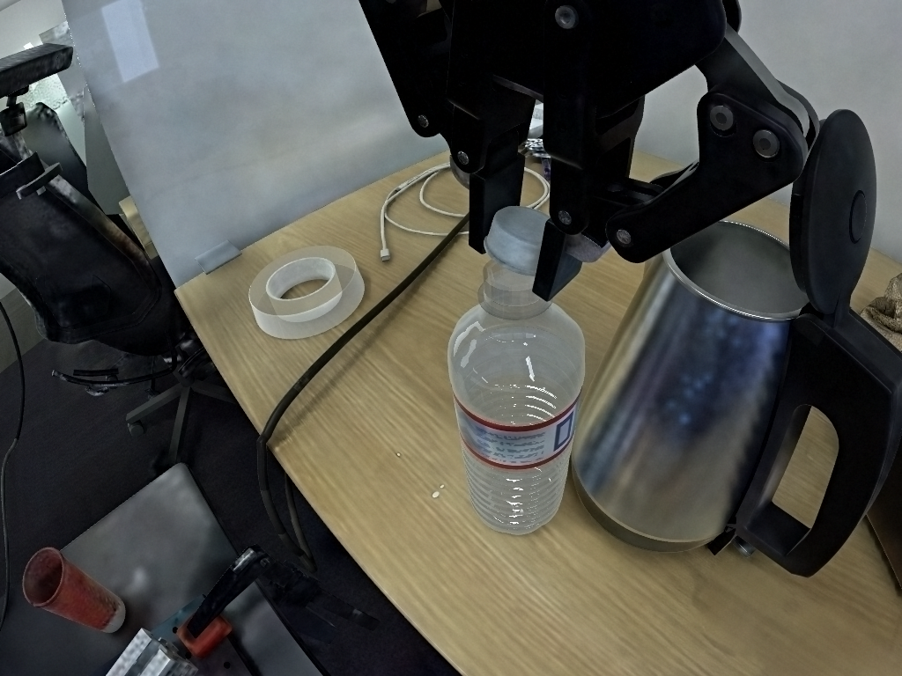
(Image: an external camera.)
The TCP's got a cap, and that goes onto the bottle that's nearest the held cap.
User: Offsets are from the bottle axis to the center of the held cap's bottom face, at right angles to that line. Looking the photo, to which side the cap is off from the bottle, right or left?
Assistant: Right
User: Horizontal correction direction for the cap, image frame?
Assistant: left
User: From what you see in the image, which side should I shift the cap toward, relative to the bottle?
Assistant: The left
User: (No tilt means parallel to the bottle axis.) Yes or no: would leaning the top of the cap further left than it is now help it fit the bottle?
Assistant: yes
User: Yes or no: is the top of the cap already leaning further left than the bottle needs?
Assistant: no
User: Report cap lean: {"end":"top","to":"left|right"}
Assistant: {"end":"top","to":"right"}
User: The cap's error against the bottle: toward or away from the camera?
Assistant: Toward
